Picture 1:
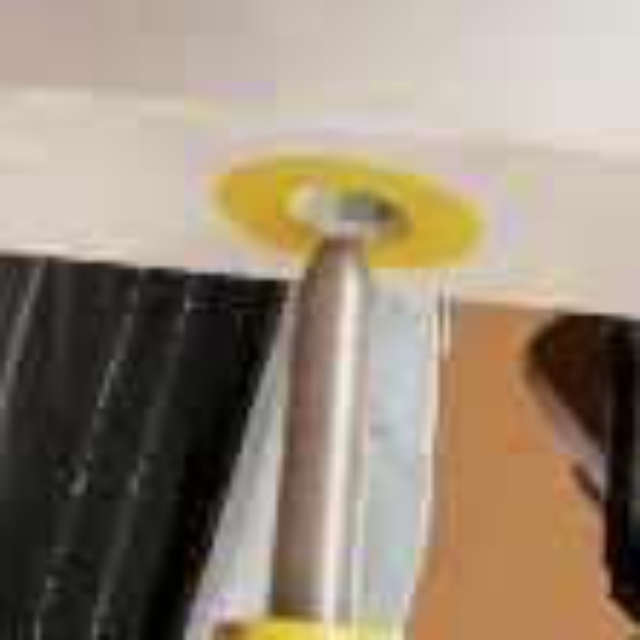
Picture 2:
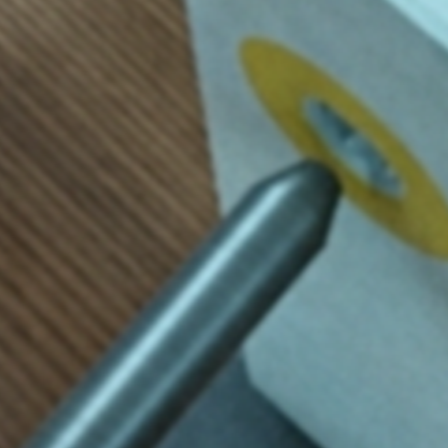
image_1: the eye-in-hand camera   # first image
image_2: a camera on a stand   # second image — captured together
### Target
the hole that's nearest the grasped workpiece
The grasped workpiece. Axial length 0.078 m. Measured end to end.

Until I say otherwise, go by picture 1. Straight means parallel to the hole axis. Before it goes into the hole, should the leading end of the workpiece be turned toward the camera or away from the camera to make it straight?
away

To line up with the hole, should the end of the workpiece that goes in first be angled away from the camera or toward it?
away

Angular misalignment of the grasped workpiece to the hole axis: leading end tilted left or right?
left

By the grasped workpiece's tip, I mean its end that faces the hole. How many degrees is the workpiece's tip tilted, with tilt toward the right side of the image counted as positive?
-4°
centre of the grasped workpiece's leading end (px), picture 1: (341, 242)
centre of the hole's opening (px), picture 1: (347, 215)
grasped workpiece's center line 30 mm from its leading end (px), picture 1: (315, 561)
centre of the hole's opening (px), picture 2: (349, 149)
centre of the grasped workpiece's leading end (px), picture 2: (325, 172)
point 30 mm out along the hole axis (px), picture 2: (99, 411)
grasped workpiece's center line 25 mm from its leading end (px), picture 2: (131, 399)
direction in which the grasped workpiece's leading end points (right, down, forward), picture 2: [0.62, -0.69, 0.37]
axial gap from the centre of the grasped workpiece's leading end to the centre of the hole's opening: 2.9 mm
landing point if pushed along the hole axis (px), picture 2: (348, 148)
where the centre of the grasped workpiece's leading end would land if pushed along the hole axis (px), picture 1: (345, 214)

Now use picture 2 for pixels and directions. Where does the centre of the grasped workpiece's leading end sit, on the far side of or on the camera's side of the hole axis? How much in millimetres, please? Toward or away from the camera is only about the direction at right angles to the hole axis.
far side, 0.2 mm

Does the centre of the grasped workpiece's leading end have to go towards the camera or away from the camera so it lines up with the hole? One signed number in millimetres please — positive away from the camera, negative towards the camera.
-0.2

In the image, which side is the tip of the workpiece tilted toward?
Left

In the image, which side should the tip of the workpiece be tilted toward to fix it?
Right
